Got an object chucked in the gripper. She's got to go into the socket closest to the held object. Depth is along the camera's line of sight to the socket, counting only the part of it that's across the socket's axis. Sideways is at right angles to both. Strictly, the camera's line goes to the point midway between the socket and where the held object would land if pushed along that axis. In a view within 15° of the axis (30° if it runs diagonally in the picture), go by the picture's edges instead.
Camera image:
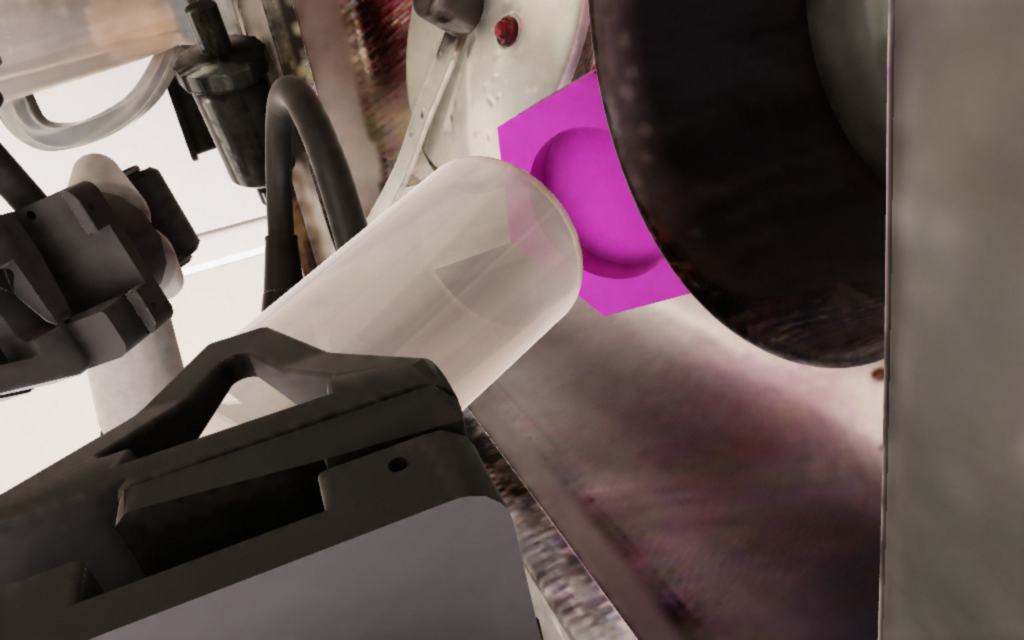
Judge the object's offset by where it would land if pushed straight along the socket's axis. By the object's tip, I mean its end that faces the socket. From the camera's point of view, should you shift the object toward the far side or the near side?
The far side
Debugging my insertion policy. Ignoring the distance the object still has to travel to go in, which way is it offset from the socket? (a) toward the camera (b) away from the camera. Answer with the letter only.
a
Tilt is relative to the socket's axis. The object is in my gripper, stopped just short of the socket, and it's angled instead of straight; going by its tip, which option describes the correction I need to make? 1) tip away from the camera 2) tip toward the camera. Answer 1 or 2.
2
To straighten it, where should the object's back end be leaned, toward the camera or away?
It should be leaned away from the camera.
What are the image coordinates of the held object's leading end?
(496, 247)
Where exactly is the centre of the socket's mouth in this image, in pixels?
(598, 206)
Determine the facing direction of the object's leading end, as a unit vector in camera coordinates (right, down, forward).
[0.48, -0.51, 0.71]
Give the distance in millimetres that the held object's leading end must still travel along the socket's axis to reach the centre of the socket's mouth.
78 mm
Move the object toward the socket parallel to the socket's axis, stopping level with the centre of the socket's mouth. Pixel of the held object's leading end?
(610, 155)
